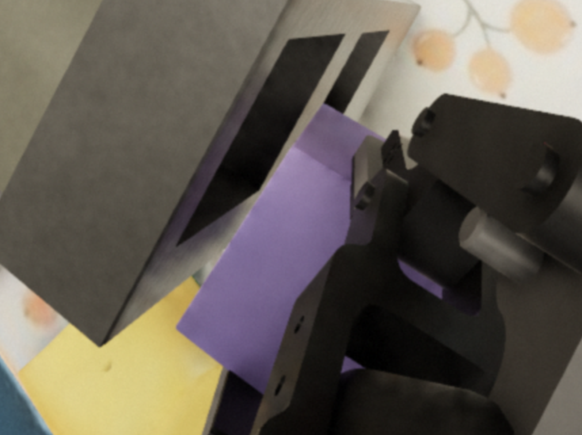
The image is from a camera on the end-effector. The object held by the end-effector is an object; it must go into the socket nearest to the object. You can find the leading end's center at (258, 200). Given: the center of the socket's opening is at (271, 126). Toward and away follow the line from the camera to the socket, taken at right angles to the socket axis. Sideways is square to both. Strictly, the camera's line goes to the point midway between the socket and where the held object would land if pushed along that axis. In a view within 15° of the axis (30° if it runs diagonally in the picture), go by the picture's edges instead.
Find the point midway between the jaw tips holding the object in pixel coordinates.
(335, 267)
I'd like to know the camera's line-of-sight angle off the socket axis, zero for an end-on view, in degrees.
77°
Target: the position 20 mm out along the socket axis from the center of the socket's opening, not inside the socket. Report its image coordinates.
(336, 169)
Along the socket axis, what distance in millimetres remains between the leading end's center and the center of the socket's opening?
6.8 mm
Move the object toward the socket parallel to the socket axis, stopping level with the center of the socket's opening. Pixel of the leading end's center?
(237, 185)
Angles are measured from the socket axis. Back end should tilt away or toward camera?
toward
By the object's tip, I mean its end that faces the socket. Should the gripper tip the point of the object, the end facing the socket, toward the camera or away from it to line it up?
Away from it
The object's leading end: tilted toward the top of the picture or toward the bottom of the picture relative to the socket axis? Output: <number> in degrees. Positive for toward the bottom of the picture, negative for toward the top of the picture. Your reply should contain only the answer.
-1
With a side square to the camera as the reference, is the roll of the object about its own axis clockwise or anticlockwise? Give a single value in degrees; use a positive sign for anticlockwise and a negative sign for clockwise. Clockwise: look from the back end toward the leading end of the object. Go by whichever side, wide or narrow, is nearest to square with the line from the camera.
+23
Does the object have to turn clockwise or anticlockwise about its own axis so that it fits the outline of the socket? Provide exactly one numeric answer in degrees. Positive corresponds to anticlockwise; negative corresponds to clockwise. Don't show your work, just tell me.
0
